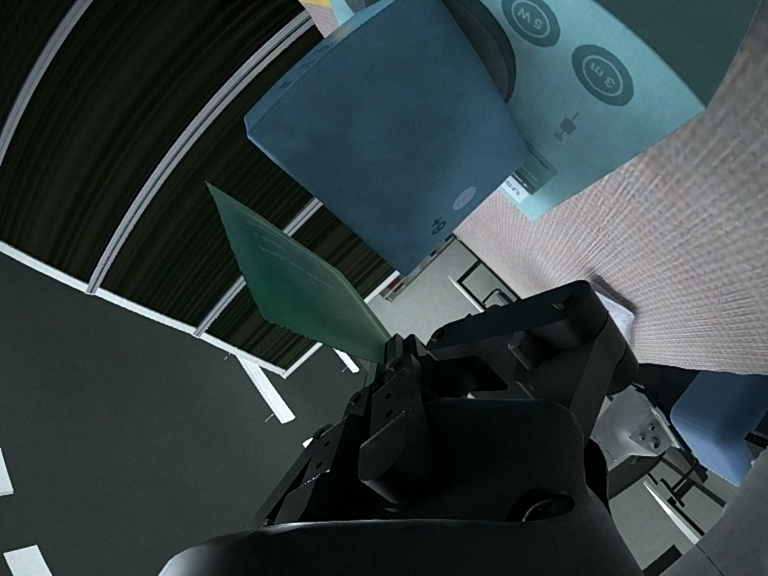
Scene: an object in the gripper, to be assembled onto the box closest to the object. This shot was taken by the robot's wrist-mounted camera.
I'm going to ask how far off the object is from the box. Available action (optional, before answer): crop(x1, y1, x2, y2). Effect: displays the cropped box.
crop(170, 30, 570, 430)
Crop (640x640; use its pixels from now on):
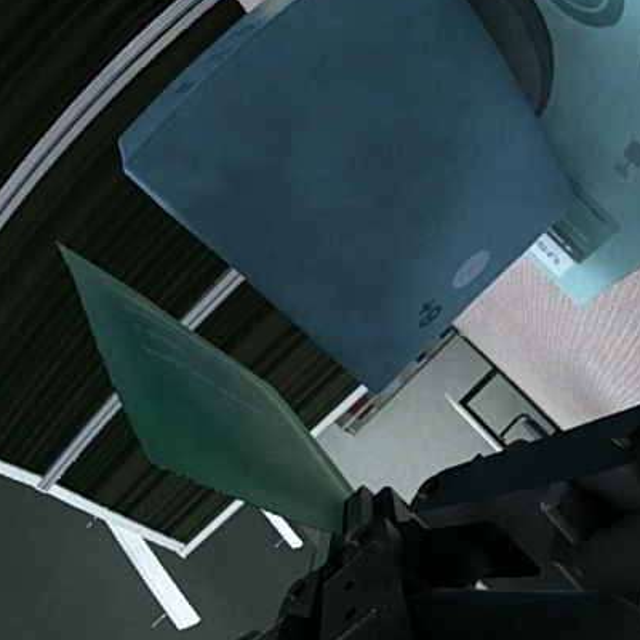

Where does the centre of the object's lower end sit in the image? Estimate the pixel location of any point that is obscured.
(242, 399)

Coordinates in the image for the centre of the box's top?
(234, 257)

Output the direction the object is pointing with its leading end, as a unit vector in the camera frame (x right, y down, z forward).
[0.70, -0.70, -0.12]

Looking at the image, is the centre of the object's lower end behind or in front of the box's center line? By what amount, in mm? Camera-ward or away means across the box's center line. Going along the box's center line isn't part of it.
Hard to tell from this view: probably between 17 mm in front and 0 mm. A closer look or another angle would help.

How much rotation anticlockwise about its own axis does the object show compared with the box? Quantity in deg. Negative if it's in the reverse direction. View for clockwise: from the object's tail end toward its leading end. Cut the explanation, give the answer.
-12

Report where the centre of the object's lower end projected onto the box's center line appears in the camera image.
(171, 325)

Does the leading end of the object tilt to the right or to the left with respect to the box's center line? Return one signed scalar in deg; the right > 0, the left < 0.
0

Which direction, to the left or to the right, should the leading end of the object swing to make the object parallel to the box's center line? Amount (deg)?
0°

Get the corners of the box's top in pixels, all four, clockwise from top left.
(114, 141), (294, 303), (378, 400), (120, 171)

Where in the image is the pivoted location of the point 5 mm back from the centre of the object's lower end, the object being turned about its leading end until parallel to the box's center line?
(229, 412)

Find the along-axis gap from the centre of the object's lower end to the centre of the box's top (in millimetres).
26

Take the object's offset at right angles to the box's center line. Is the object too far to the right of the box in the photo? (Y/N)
Y

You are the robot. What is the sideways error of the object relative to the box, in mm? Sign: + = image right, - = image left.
+28 mm

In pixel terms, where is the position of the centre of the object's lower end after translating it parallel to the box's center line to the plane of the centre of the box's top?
(308, 330)
